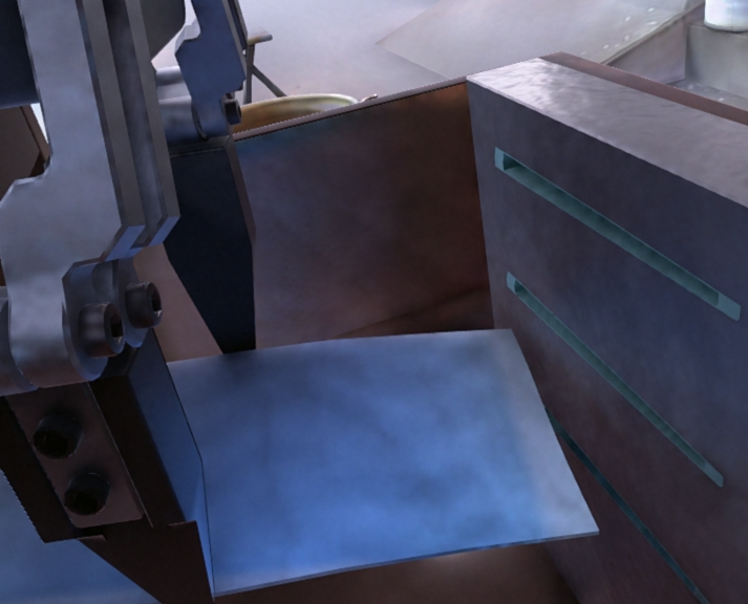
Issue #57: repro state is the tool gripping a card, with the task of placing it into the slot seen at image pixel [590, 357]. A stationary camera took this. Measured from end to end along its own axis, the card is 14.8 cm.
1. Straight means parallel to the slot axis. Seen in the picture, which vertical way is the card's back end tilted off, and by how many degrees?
Up, 13°
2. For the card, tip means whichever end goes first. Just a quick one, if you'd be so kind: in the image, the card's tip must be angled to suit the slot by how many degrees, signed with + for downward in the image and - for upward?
-13°
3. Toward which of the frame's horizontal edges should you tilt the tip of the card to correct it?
Toward the top edge
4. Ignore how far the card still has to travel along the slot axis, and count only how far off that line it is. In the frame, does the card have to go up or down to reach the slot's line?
It has to go up in the frame.
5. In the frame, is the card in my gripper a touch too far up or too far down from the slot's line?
down
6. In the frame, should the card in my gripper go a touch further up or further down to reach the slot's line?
up
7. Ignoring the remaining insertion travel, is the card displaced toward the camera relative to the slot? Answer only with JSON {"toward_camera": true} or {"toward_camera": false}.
{"toward_camera": false}
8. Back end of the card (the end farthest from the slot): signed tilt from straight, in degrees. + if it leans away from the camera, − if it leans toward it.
8°
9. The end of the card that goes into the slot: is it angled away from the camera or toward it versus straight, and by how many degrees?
Toward the camera, 8°
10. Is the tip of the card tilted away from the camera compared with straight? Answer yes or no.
no
